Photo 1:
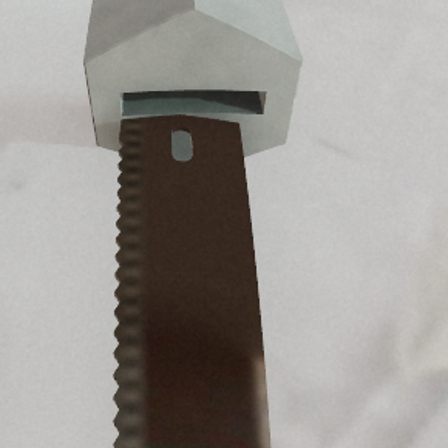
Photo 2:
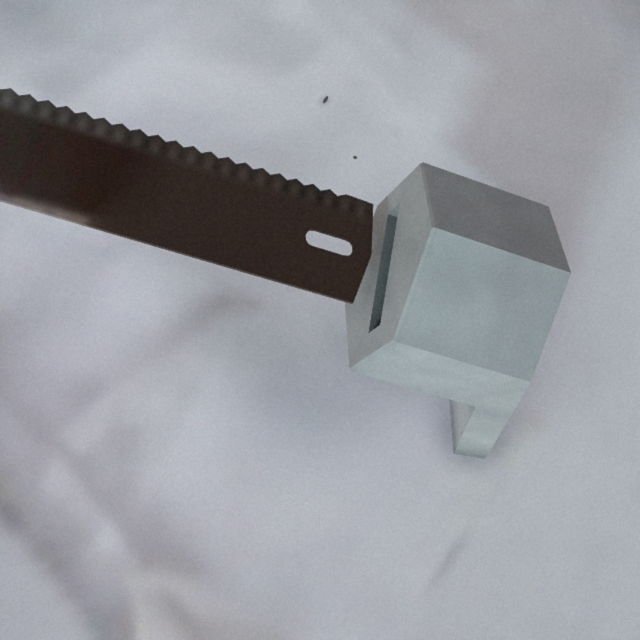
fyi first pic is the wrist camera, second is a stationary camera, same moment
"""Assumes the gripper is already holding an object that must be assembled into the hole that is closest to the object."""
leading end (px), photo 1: (180, 116)
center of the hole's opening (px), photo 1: (193, 101)
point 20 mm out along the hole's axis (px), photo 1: (198, 154)
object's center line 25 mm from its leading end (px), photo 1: (183, 191)
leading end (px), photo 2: (370, 255)
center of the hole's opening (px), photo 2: (384, 267)
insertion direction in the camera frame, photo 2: [0.92, 0.27, 0.27]
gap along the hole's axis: 3 mm
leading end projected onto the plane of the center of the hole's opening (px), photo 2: (382, 259)
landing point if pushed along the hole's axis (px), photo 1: (179, 109)
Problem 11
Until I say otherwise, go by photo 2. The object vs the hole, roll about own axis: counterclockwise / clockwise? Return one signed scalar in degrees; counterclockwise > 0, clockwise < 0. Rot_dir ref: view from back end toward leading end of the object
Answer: -4
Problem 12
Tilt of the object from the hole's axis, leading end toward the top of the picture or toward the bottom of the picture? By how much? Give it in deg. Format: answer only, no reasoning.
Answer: 1 degree up
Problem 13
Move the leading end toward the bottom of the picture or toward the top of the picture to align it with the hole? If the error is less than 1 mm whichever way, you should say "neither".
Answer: down
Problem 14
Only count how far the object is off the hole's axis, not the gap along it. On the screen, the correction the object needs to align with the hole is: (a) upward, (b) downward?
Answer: (b) downward
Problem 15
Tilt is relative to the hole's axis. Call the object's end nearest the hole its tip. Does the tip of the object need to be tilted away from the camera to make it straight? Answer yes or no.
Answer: yes
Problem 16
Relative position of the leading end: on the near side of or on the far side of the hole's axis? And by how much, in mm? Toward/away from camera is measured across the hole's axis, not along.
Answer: 3 mm to the far side
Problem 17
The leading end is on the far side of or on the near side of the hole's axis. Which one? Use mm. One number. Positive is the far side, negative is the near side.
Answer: 3
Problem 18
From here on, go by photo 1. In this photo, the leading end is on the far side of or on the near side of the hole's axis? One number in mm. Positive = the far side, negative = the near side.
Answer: 2
